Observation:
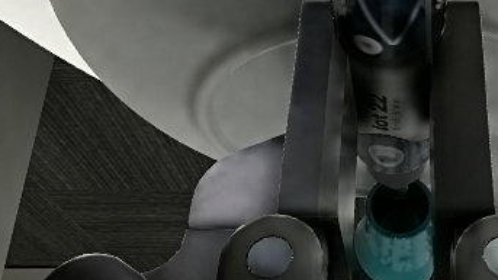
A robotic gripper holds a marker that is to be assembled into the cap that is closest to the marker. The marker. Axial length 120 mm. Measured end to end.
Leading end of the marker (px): (400, 184)
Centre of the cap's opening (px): (399, 205)
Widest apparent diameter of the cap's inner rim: 58 px
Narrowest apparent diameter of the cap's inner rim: 54 px
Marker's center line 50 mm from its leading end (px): (396, 62)
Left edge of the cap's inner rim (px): (370, 206)
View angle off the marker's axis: 22.8 degrees
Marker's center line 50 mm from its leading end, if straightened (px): (399, 60)
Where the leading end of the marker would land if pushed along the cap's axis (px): (401, 213)
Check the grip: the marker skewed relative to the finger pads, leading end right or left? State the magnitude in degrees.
Right, 0.2 degrees
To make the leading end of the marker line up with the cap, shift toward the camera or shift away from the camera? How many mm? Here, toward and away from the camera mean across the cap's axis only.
Away, 2 mm
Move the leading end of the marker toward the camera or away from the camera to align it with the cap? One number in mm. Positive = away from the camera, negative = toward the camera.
2
